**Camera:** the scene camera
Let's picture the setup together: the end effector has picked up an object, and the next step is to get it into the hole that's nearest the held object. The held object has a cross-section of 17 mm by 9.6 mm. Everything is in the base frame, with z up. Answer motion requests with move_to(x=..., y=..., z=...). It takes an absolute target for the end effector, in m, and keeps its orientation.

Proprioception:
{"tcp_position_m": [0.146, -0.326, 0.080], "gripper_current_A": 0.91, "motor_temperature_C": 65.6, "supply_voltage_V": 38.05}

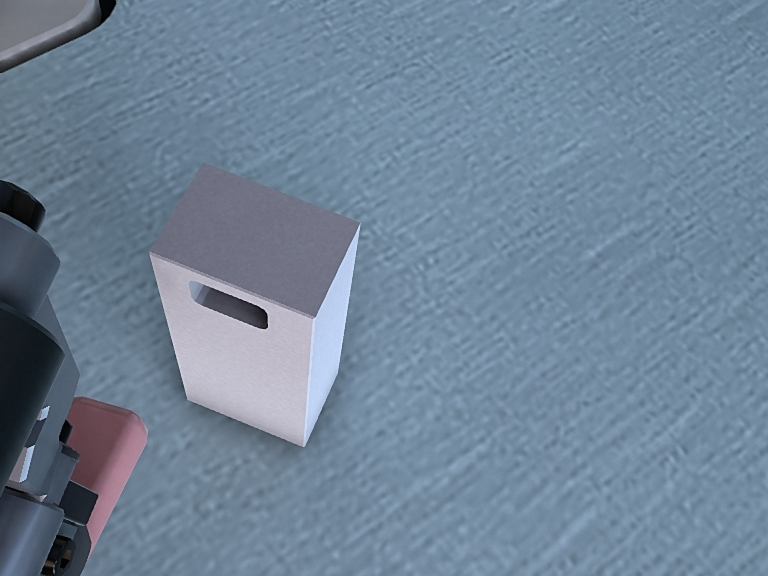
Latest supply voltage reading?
38.05 V
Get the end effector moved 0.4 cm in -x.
move_to(x=0.142, y=-0.326, z=0.080)
